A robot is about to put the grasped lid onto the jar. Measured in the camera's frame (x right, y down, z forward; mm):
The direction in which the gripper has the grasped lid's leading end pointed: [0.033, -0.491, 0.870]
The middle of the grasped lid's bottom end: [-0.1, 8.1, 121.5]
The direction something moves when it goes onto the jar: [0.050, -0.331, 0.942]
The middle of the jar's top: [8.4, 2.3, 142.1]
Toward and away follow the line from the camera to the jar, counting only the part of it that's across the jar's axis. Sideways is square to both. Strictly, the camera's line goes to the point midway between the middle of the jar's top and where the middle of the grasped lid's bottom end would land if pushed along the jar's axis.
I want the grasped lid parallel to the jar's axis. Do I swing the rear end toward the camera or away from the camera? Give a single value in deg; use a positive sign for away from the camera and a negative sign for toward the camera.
-10
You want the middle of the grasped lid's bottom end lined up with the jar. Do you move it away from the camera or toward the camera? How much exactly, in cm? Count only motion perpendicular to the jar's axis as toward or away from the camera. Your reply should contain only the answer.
Away, 0.11 cm
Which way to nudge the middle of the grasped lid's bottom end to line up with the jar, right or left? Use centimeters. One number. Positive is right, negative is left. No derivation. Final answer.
0.75
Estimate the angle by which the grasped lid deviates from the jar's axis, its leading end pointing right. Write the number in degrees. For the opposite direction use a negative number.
-1
